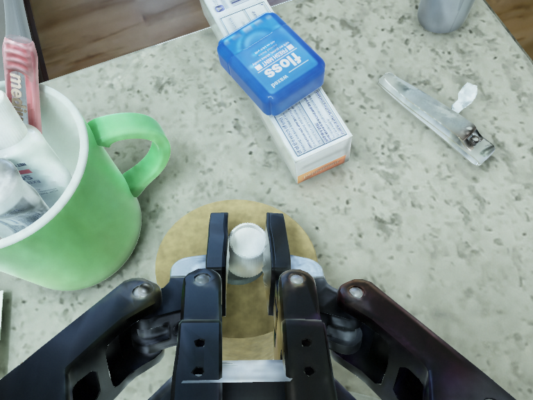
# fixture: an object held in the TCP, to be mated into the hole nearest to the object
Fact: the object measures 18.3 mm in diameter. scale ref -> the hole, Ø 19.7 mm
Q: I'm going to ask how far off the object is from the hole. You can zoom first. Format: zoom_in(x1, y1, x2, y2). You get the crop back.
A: zoom_in(190, 190, 310, 310)
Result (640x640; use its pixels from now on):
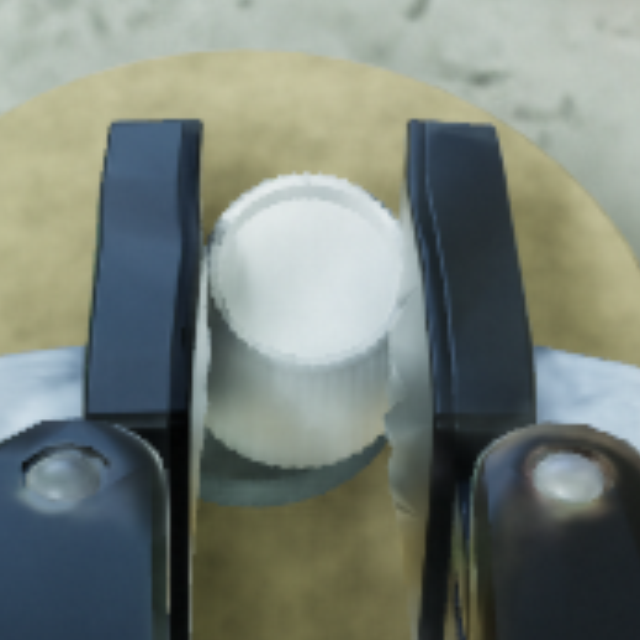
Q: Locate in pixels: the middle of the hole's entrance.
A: (254,375)
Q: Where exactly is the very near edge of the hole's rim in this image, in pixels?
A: (247,483)
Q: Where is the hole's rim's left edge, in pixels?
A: (131,368)
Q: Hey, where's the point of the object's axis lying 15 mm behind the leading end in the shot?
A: (305,291)
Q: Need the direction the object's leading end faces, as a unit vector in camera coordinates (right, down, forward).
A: [-0.08, 0.45, 0.89]
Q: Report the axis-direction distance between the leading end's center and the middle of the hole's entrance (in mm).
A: 3.2 mm
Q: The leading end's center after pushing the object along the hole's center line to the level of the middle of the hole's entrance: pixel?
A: (295,382)
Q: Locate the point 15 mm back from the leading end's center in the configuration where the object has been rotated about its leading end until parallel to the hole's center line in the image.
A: (305,248)
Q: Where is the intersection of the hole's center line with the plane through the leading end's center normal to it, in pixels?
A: (255,353)
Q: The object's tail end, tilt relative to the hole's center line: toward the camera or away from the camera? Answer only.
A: toward
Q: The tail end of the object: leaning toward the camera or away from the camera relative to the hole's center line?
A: toward
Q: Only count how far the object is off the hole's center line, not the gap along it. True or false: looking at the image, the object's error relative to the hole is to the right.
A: True
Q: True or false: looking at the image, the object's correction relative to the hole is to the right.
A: False
